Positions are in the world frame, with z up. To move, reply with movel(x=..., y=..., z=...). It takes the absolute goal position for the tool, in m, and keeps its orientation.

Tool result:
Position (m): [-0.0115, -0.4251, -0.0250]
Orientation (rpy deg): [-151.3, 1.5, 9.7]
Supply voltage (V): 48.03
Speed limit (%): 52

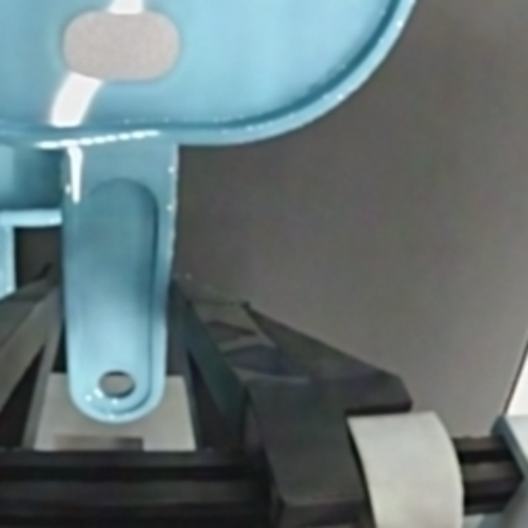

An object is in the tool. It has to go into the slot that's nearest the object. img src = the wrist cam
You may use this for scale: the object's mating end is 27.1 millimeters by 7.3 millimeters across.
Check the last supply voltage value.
48.03 V
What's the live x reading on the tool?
-0.0115
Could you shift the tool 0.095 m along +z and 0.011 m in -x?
movel(x=-0.0225, y=-0.4251, z=0.0700)
